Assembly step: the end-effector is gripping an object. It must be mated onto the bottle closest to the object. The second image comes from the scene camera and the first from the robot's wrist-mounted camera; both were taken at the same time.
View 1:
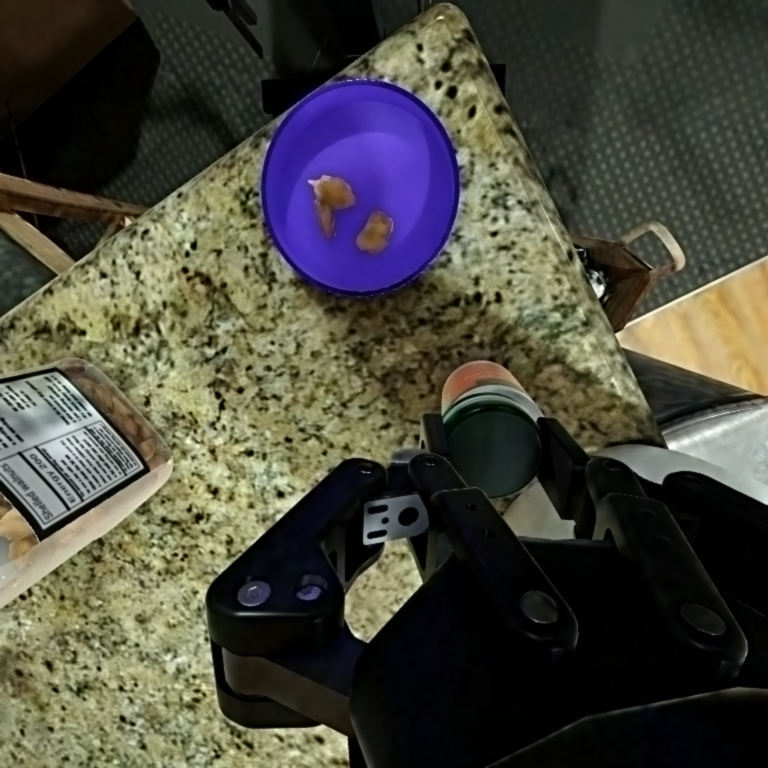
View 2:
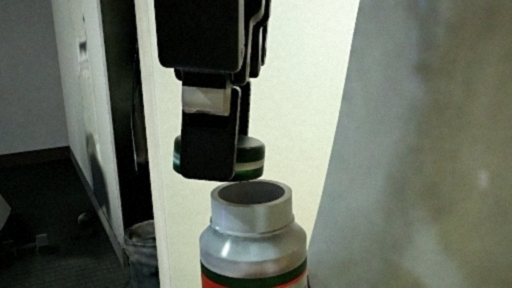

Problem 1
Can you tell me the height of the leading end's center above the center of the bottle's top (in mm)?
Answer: 13.5 mm

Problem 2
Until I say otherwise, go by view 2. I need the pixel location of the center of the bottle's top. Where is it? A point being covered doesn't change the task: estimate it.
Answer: (251,192)

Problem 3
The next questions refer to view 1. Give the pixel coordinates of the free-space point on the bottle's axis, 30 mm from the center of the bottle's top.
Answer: (512,490)

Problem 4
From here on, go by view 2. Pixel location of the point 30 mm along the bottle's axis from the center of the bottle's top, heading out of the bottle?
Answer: (249,128)

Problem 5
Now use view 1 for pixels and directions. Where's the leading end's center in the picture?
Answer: (484,438)

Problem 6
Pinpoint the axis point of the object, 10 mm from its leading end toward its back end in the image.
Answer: (489,450)

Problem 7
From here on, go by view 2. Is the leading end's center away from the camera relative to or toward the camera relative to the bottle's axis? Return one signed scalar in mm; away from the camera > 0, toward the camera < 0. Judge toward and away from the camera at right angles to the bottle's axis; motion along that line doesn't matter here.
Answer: -7.3

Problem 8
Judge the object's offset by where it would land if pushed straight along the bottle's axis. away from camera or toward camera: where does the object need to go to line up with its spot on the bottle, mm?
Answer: away from camera, 7.3 mm

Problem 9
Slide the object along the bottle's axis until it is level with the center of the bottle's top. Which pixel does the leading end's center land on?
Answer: (219,199)

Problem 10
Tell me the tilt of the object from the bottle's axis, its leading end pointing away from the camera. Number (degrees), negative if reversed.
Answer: -4

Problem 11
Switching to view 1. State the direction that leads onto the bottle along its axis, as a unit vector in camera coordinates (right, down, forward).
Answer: [0.13, -0.22, 0.97]

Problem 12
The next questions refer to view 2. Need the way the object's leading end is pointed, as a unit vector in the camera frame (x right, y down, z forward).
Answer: [-0.08, 0.98, 0.18]

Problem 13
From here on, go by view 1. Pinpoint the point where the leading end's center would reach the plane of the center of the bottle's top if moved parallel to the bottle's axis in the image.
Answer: (481,427)

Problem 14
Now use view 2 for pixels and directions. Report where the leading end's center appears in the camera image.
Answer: (218,170)

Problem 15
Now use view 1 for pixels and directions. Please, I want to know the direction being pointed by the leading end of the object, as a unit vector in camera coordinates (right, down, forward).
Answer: [0.04, -0.33, 0.94]

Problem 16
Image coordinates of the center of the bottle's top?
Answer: (501,457)

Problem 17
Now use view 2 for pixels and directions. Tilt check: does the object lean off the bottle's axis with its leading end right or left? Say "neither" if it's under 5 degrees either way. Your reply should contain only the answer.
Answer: left

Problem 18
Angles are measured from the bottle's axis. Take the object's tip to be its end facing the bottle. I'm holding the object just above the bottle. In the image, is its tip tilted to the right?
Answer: No
